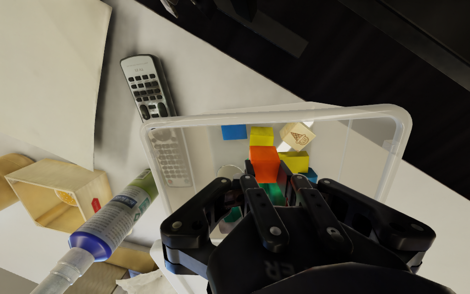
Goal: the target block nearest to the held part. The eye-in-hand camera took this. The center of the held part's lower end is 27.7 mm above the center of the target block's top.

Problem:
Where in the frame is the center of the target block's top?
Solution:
(261, 145)

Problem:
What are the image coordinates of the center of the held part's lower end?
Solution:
(261, 156)

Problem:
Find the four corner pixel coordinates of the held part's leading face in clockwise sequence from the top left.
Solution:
(249, 145), (275, 145), (271, 166), (247, 166)

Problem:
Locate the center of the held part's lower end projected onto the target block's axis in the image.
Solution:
(261, 156)

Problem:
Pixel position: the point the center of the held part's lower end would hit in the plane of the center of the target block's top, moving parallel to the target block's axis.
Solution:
(261, 145)

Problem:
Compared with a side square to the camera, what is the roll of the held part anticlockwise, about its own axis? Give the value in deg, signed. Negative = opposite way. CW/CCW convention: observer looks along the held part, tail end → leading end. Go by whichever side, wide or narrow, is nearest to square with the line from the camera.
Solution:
-17

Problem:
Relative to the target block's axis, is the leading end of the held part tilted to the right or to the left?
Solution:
Left

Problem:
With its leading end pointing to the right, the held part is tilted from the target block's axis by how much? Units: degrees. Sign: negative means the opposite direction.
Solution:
-9

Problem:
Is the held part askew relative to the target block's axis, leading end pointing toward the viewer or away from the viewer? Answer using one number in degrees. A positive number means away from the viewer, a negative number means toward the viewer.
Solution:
-8
